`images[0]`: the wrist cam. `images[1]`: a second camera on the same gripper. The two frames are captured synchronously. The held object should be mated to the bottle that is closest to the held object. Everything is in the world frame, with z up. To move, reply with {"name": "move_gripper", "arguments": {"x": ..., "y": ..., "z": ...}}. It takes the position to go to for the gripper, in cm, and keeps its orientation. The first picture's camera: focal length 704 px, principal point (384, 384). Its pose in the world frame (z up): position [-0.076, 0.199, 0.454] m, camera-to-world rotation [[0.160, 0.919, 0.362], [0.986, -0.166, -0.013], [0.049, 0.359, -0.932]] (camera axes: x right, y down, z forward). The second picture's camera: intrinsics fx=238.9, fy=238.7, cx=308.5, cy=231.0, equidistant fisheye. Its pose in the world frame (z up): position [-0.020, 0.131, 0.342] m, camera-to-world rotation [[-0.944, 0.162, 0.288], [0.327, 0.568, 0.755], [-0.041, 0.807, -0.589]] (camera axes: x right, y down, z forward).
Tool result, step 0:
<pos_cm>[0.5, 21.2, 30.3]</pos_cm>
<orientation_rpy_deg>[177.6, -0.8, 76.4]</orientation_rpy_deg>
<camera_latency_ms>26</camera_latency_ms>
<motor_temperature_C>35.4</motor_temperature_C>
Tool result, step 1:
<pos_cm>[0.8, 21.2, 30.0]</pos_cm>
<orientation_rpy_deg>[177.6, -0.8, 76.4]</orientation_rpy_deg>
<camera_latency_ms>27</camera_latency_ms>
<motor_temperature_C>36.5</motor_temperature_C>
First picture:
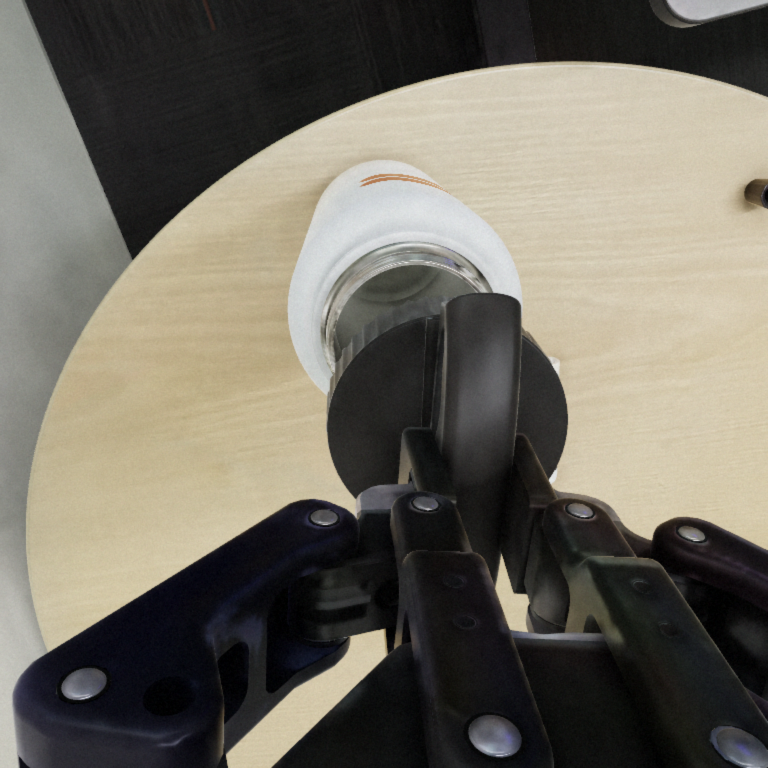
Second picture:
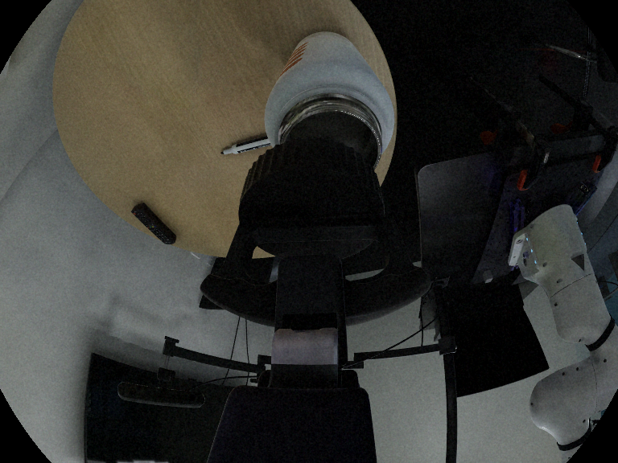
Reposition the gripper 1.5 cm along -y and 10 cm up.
{"name": "move_gripper", "arguments": {"x": 0.8, "y": 19.7, "z": 40.0}}
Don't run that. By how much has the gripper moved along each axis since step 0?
[0.3, 0.0, -0.3]
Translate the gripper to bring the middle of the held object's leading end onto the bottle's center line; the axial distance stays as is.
{"name": "move_gripper", "arguments": {"x": -0.4, "y": 20.8, "z": 30.0}}
